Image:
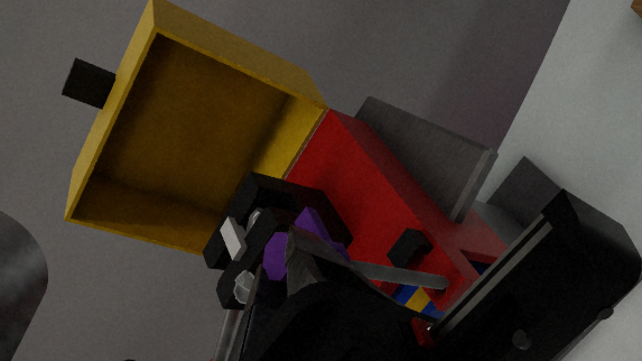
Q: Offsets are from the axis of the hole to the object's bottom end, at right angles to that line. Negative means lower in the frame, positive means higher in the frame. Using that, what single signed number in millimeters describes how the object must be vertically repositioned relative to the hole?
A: -2.0 mm
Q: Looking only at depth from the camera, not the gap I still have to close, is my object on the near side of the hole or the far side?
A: It's on the near side.
